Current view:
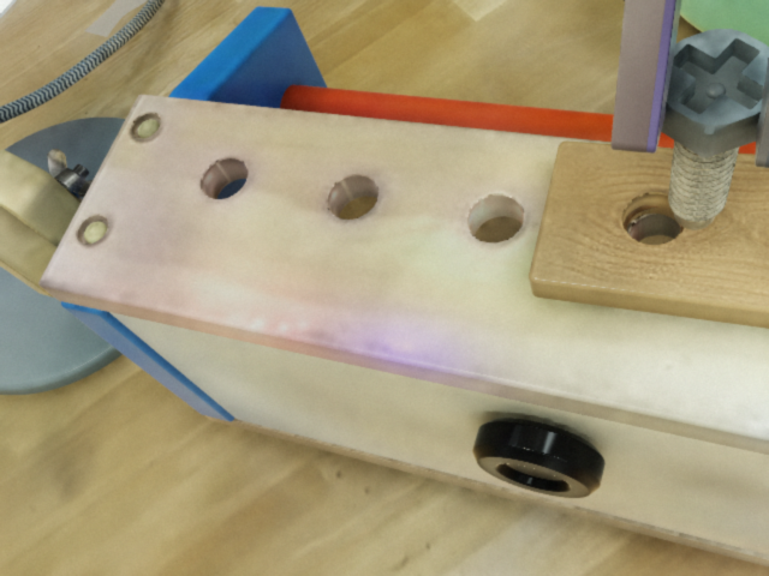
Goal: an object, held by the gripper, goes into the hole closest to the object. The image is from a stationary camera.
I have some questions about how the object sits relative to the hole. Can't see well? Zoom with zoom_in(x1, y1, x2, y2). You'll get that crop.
zoom_in(509, 80, 769, 340)
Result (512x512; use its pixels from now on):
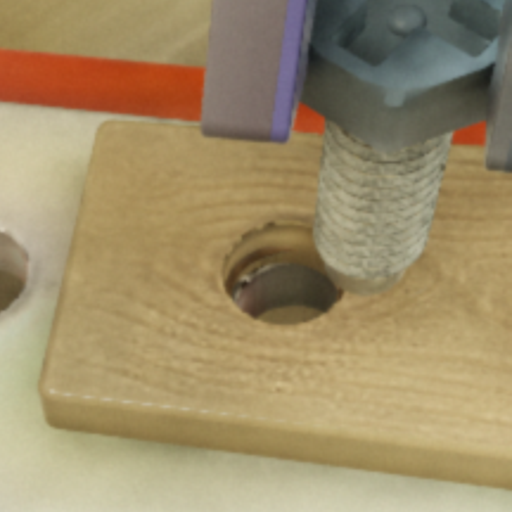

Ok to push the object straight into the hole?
Not yet. Tilt the object's top 6 deg away from the camera, pivoting on its leading end. Shift the object 8.4 mm left and 3.7 mm away from the camera. Then push it straight in.

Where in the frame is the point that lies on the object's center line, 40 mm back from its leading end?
(397, 63)

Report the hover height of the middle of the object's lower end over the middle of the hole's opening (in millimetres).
8.3 mm

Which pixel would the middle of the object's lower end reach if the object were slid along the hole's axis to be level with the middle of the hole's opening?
(360, 303)
